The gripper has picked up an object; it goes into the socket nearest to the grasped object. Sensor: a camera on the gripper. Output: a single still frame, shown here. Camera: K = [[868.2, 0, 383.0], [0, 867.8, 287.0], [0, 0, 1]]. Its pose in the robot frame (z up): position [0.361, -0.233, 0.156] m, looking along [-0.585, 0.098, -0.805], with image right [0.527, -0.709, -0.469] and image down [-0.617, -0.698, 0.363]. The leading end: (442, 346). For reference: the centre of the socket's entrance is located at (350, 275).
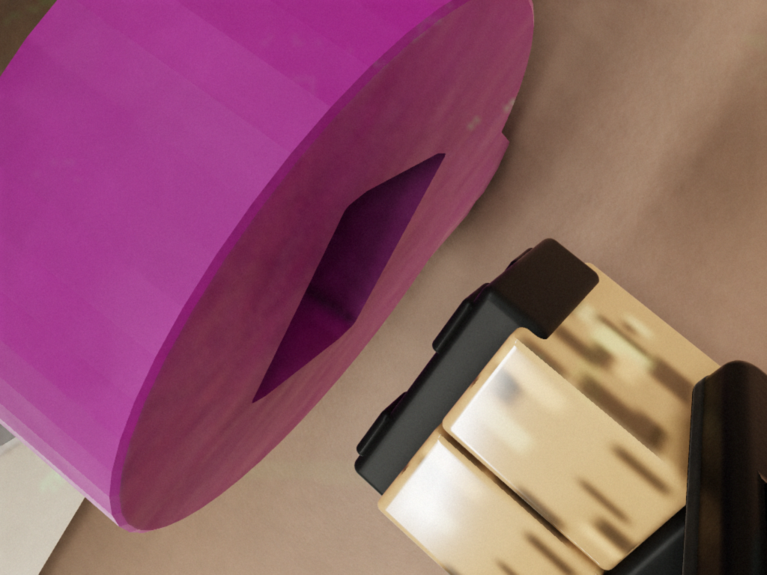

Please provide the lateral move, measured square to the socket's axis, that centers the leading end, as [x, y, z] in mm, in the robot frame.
[-1.5, -0.3, -2.6]

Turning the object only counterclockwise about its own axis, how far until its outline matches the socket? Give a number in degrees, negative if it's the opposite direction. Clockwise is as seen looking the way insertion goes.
0

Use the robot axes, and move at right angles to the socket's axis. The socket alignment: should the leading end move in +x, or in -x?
-x

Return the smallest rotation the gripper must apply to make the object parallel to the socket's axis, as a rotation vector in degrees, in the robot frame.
[2, 0, 4]

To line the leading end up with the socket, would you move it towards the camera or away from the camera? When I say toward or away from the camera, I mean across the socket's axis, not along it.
Away

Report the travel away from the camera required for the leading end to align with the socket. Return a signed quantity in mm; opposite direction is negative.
3.0

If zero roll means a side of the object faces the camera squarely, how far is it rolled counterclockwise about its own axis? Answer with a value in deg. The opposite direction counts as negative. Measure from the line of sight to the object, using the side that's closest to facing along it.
34

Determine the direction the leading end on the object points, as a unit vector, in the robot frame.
[-0.11, 0.99, -0.04]

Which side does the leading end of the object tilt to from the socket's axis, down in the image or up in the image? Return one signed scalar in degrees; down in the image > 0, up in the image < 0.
-4

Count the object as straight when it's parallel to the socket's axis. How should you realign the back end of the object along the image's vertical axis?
Tilt it up
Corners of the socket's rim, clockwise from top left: (349, 200), (449, 147), (351, 328), (248, 409)
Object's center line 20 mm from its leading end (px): (557, 444)
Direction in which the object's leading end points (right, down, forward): [-0.74, -0.64, 0.20]
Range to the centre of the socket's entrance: 12.5 cm
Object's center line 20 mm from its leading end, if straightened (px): (564, 435)
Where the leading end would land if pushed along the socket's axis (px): (345, 274)
